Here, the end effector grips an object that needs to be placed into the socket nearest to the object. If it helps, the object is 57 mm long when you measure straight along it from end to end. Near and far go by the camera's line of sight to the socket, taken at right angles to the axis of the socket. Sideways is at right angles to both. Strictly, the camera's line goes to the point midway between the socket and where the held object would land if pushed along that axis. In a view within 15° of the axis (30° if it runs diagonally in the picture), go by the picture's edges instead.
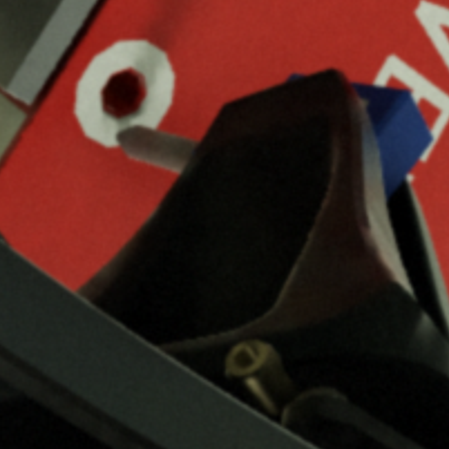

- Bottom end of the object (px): (119, 136)
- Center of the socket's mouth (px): (125, 94)
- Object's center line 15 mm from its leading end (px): (170, 151)
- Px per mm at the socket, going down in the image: 5.6
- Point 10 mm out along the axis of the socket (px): (155, 113)
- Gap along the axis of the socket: 0.1 cm
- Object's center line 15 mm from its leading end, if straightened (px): (165, 168)
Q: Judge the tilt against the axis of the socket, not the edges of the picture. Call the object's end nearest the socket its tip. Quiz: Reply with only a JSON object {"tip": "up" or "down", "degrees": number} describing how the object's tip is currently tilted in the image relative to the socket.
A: {"tip": "down", "degrees": 11}
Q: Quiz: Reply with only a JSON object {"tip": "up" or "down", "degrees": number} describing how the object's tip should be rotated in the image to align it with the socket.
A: {"tip": "up", "degrees": 11}
